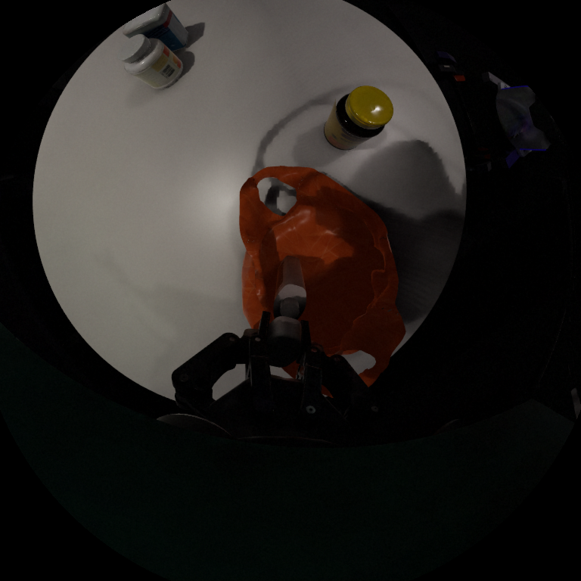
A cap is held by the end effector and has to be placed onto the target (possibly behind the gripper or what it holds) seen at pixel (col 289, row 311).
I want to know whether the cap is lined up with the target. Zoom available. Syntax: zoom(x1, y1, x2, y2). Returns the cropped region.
zoom(230, 280, 330, 380)
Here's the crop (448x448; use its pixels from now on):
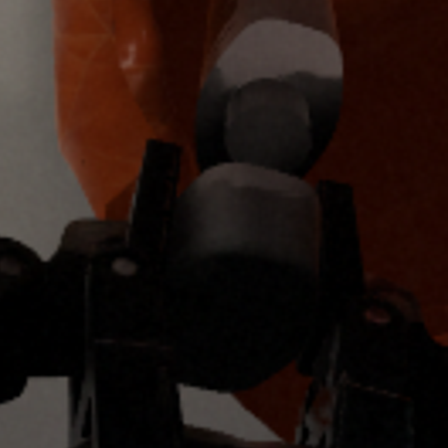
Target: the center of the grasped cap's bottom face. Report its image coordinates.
[235, 244]
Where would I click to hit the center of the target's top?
[268, 142]
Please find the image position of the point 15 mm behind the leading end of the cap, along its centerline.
[230, 305]
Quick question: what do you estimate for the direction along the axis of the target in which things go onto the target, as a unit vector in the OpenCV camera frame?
[-0.01, -0.44, 0.90]
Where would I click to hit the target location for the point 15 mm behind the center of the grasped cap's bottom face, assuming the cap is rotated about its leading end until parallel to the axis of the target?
[234, 293]
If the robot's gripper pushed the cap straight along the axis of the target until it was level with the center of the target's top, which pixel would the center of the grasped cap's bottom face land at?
[237, 184]
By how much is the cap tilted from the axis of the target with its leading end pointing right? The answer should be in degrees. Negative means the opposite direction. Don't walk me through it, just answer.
3
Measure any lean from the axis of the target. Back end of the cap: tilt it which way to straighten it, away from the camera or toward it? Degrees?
Toward the camera, 12°
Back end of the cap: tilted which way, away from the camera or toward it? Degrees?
Away from the camera, 12°
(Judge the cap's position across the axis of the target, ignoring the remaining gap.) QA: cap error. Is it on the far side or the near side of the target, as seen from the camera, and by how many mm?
Far side, 10.8 mm
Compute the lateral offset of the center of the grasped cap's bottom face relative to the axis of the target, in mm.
12.6
